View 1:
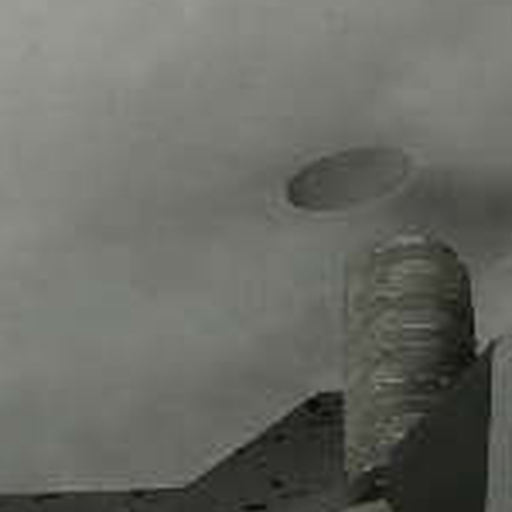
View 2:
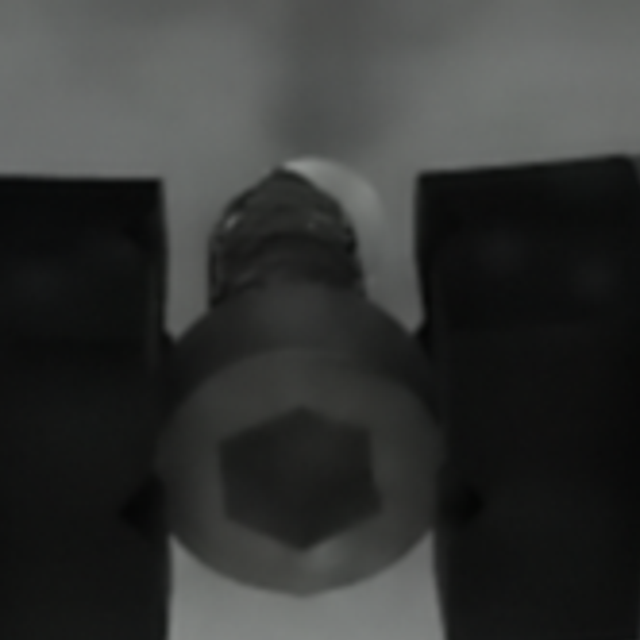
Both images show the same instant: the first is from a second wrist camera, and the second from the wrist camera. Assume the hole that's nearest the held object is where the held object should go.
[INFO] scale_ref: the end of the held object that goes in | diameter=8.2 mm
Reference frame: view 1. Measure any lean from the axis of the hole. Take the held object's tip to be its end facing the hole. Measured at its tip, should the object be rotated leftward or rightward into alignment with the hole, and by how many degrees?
Leftward, 9°
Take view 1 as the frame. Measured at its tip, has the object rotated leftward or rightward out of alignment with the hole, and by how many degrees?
Rightward, 9°
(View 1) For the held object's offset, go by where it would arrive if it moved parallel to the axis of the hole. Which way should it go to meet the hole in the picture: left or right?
Left
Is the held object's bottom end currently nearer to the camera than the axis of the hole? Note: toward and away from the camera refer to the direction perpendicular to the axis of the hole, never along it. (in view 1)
Yes
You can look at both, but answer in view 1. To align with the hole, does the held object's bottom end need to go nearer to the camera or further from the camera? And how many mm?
Further, 3 mm
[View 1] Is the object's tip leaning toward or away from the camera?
It's leaning away from the camera.
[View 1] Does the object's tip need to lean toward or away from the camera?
It needs to lean toward the camera.
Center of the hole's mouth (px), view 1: (350, 182)
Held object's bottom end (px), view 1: (406, 277)
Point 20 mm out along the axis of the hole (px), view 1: (420, 457)
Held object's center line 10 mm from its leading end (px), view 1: (412, 402)
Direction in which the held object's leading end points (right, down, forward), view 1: [-0.06, -0.66, 0.75]
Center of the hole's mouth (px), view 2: (310, 232)
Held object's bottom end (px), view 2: (282, 243)
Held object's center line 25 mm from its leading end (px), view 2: (298, 445)
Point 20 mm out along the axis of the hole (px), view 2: (392, 237)
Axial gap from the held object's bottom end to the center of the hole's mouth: 9 mm
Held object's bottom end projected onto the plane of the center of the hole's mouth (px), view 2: (253, 240)
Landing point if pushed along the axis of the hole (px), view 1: (374, 157)
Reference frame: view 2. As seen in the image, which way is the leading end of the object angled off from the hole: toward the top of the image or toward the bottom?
top
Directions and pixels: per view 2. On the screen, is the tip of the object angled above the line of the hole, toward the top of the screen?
Yes
